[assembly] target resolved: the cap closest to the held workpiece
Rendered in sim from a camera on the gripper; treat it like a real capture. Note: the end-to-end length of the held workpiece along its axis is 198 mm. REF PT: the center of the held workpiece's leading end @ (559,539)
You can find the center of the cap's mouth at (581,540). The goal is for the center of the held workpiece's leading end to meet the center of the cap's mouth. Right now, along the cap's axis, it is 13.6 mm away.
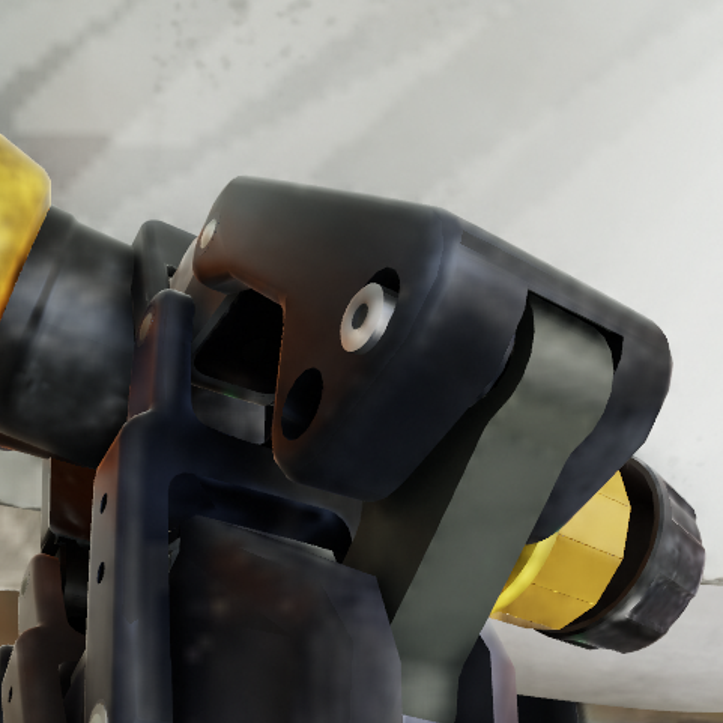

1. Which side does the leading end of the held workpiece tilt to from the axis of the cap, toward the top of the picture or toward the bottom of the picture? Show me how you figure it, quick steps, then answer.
Leading end at (559,539)
50 mm back along its center line: (390,472)
If it were straight, that would be at (402,445)
The difference has a component of 29.0 px toward the bottom of the picture
At about 4.71 px/mm, that's 29.0 / 4.71 = 6.2 mm
Its tail end leans asin(6.2 / 50) = 7° that way, so its leading end points toward the top of the picture
Answer: Up

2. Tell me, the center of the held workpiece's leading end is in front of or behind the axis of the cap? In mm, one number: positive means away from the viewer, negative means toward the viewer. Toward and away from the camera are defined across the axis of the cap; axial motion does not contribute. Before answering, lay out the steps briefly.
Leading end at (559,539), cap at (581,540)
Gap along the axis ≈ 13.6 mm
Pushed straight in, it lands at (594,560)
Its miss has a component of 21.4 px toward the viewer
Scale that way ≈ 2.55 px/mm
Offset = 21.4 / 2.55 = 8.4 mm
Answer: -8.4

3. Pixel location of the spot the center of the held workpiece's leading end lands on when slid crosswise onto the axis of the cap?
(546,519)
